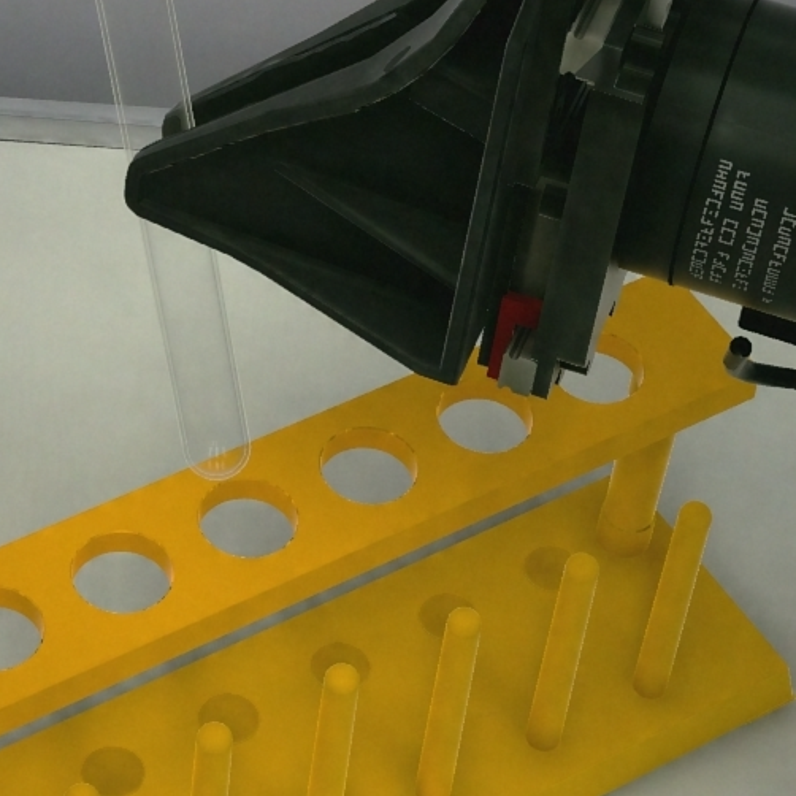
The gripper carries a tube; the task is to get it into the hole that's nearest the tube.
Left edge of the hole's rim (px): [198, 512]
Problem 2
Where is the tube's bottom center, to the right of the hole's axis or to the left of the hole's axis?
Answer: Left
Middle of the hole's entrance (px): [248, 517]
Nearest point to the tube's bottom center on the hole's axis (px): [250, 489]
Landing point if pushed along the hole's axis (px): [219, 500]
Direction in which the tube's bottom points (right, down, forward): [0.11, 0.79, 0.60]
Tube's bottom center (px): [221, 472]
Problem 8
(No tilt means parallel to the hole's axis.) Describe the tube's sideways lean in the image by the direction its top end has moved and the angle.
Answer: Left, 12.2°
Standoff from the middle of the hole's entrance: 9.8 mm
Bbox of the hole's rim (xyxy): [198, 478, 296, 556]
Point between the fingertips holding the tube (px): [152, 124]
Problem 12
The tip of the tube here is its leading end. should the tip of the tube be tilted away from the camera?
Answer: yes
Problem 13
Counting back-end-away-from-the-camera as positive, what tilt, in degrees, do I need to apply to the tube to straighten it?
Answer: -11.5 degrees
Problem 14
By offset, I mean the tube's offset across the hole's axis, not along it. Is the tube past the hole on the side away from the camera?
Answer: Yes
